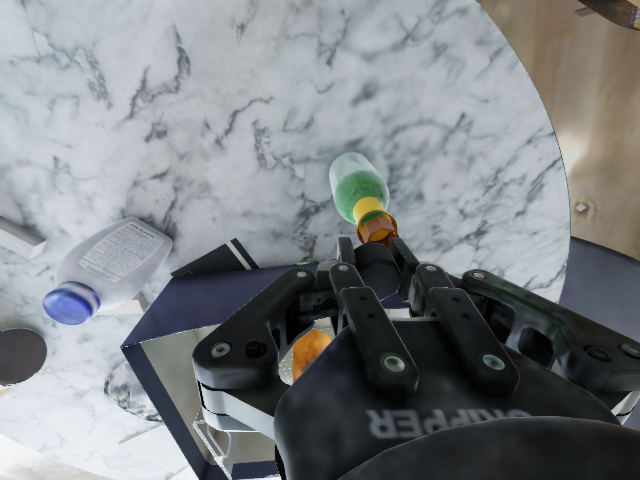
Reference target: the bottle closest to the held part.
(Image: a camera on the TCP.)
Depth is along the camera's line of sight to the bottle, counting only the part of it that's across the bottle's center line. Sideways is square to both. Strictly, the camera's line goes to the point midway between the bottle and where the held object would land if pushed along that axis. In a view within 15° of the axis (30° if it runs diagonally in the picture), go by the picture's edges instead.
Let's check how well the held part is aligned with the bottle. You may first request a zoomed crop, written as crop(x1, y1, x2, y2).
crop(290, 190, 430, 330)
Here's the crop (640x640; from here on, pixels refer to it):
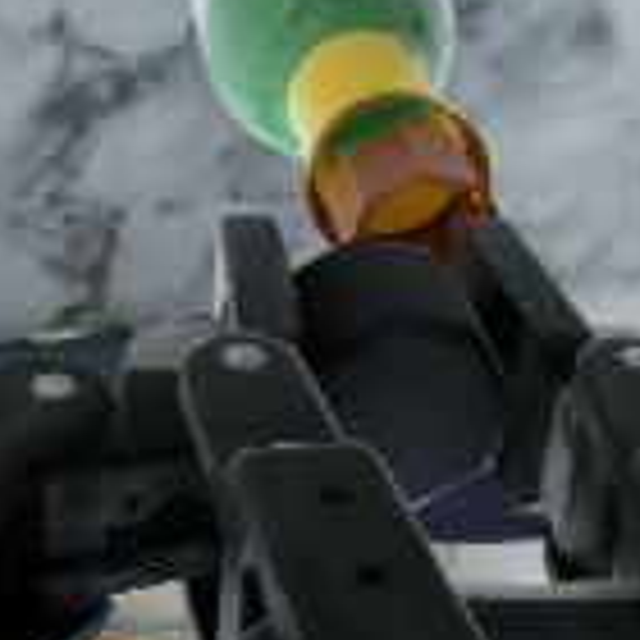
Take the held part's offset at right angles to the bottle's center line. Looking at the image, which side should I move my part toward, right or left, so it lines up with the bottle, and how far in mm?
Right, 11.2 mm
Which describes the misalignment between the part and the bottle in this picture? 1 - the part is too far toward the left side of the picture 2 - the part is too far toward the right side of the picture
1
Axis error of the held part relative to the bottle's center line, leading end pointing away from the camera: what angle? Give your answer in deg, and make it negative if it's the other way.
1
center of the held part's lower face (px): [364, 324]
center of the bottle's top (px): [427, 246]
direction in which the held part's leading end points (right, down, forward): [-0.02, -0.44, 0.90]
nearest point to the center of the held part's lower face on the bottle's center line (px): [449, 292]
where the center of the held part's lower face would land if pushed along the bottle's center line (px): [348, 277]
